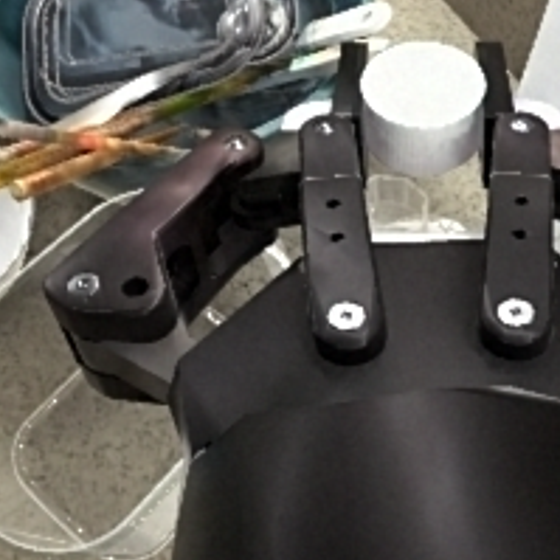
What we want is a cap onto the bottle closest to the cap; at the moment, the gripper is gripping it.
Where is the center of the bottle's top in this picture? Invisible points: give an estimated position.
(387, 206)
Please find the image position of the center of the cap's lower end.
(423, 129)
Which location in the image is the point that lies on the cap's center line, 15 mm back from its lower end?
(423, 87)
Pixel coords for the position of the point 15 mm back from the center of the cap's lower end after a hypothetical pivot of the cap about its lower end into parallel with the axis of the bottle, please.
(425, 86)
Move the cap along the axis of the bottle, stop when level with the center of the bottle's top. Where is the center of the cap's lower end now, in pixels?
(419, 213)
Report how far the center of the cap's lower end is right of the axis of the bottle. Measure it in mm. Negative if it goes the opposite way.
+9.2
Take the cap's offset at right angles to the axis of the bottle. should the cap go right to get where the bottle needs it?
no
